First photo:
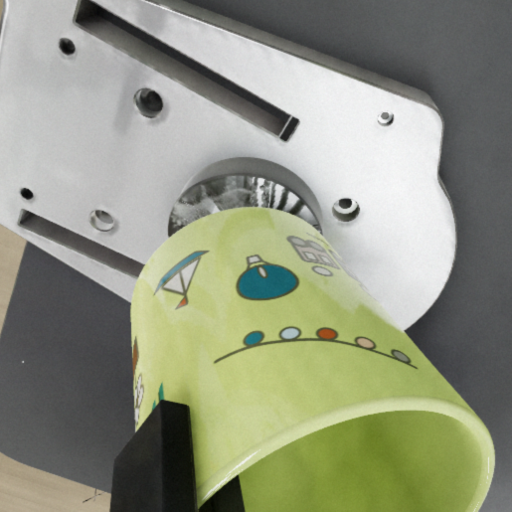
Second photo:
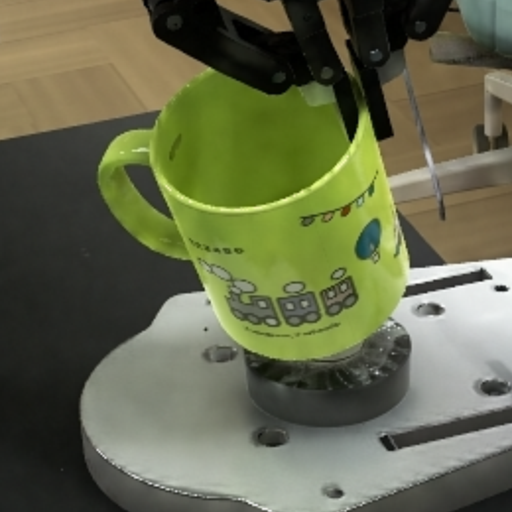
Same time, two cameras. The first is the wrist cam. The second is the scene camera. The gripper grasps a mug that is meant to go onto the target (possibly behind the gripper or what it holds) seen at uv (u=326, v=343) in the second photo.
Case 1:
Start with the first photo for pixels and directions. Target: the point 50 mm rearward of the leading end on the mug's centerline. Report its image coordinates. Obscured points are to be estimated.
x=277, y=392
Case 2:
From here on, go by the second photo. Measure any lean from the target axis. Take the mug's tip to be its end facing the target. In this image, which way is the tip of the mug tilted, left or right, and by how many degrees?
Right, 10.9 degrees
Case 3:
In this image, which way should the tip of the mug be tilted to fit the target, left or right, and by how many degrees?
Left, 10.9 degrees
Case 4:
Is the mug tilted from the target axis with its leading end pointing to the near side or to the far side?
far side
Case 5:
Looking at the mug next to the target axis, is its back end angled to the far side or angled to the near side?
near side
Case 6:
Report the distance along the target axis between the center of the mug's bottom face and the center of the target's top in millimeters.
29.6 mm
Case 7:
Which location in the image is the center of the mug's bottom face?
x=310, y=281
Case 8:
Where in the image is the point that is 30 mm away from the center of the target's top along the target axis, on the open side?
x=324, y=282
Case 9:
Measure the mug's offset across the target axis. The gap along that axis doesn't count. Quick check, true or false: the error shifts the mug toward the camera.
False
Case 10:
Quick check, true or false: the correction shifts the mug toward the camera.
True
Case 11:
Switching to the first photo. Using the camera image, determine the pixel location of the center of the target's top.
x=245, y=245
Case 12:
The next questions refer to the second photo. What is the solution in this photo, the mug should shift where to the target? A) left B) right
B
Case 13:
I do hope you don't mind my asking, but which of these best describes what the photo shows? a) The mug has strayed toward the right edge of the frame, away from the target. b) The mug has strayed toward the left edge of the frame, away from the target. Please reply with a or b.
b
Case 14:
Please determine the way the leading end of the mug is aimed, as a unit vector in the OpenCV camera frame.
[0.28, 0.63, 0.72]
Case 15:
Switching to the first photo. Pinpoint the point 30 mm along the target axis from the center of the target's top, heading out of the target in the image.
x=234, y=289
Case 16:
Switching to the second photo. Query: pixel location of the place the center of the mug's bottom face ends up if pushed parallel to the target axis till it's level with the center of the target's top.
x=313, y=341
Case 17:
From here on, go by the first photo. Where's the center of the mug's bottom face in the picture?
x=240, y=300
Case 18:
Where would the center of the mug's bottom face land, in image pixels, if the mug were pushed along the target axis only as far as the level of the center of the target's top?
x=250, y=256
